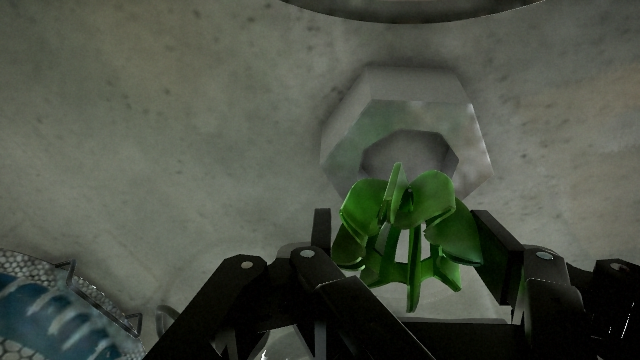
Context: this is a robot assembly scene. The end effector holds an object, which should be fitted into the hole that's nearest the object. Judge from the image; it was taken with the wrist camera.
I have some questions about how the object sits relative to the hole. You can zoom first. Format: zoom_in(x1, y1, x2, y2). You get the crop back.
zoom_in(290, 90, 520, 320)
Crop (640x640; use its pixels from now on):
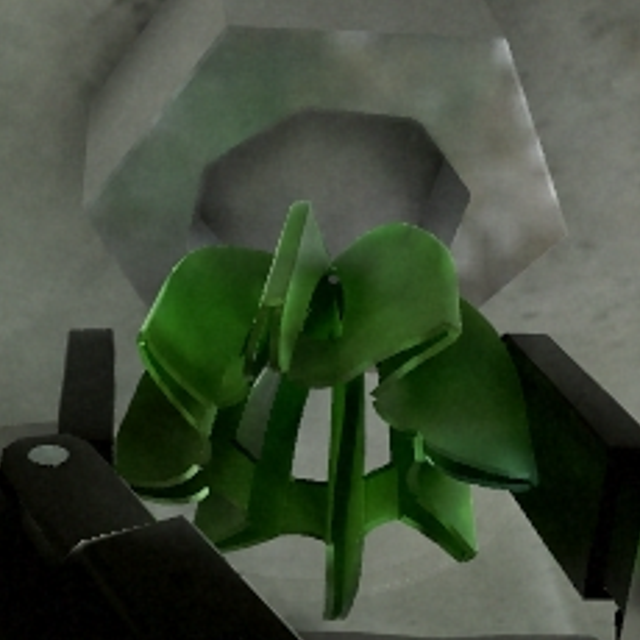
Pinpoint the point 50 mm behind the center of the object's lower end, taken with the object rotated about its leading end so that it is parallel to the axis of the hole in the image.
(383,509)
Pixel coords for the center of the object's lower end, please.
(333,279)
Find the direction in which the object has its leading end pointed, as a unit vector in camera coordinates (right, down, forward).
[0.27, -0.53, 0.80]
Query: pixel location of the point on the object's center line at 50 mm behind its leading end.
(305,475)
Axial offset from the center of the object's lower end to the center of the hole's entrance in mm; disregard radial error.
12.9 mm
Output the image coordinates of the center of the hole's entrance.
(324,224)
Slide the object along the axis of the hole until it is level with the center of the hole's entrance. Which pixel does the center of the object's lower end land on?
(323,234)
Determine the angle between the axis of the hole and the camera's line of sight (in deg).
39°
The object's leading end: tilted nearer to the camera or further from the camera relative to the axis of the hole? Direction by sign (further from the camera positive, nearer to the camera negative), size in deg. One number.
10
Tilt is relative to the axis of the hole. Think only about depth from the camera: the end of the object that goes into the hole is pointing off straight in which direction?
Away from the camera
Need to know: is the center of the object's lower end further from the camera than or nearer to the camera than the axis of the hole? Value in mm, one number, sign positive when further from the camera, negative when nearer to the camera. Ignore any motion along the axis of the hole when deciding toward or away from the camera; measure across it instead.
2.4
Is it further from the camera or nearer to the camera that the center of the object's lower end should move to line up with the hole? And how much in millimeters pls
Nearer, 2.4 mm
